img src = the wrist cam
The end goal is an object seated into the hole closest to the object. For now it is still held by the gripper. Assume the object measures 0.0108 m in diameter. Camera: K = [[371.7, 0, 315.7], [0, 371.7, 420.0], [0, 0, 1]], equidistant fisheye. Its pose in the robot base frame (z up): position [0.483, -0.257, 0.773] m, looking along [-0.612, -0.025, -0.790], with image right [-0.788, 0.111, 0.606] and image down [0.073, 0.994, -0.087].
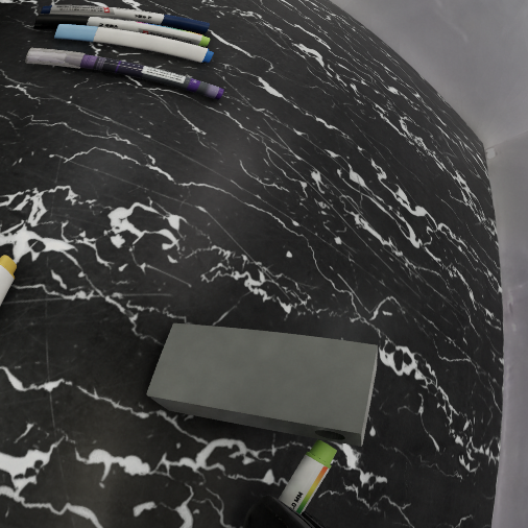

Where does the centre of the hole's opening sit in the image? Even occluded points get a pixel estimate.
(330, 435)
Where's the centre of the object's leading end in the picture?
(327, 444)
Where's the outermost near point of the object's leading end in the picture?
(327, 443)
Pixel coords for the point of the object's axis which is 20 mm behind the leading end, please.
(300, 489)
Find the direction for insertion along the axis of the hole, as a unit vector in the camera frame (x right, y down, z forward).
[0.22, -0.94, 0.27]
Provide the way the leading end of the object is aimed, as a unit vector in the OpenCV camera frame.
[0.51, -0.85, 0.10]
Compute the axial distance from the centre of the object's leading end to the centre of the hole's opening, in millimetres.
3 mm
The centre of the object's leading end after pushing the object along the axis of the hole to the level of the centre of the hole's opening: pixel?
(329, 436)
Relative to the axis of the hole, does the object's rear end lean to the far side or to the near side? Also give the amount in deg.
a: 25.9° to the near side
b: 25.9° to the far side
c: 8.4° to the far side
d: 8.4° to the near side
c
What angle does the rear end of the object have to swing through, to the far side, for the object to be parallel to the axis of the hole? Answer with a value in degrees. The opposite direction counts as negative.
-8.4
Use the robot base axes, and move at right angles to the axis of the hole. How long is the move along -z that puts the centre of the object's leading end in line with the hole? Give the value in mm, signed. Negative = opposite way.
-2
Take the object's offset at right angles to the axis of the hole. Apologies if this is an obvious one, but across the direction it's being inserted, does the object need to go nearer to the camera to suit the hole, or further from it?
nearer
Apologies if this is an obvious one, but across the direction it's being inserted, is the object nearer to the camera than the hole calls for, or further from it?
further
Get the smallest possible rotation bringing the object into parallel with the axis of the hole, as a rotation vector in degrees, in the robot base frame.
[16, -7, 10]
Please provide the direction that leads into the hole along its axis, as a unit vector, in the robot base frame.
[-0.40, -0.92, 0.00]
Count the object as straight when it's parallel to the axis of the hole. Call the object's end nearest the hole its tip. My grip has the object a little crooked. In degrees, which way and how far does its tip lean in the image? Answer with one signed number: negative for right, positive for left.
-18.6°
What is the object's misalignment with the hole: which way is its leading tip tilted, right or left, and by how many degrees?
Right, 18.6 degrees
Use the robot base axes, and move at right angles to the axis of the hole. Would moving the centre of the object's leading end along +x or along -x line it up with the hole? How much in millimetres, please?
+x, 1 mm
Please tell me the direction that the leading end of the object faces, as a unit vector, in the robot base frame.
[-0.53, -0.79, 0.30]
